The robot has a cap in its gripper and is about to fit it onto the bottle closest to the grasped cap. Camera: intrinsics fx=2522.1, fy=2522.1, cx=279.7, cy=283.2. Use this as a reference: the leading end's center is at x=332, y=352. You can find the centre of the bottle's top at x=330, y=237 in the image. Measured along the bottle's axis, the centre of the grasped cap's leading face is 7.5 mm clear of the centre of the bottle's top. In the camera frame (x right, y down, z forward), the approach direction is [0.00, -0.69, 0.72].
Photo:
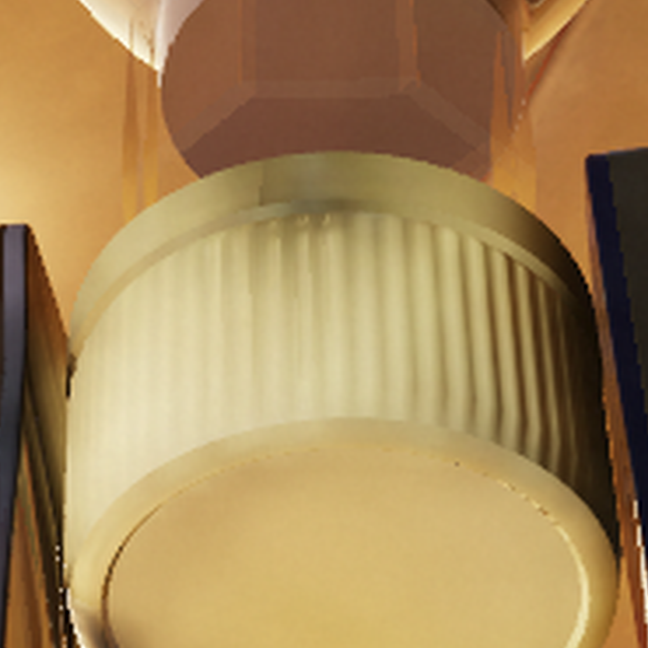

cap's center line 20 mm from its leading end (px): x=339, y=604
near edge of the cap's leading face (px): x=328, y=151
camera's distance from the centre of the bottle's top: 16.1 cm
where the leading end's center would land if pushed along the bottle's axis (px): x=331, y=269
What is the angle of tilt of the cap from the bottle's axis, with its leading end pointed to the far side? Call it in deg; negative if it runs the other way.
-0.5
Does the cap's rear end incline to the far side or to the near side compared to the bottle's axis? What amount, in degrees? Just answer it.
far side, 0.5 deg
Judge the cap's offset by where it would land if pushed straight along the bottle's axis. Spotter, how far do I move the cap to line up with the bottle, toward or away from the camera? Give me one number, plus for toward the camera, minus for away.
+2.8 mm
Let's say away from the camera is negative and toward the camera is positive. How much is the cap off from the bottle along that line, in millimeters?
-2.8 mm
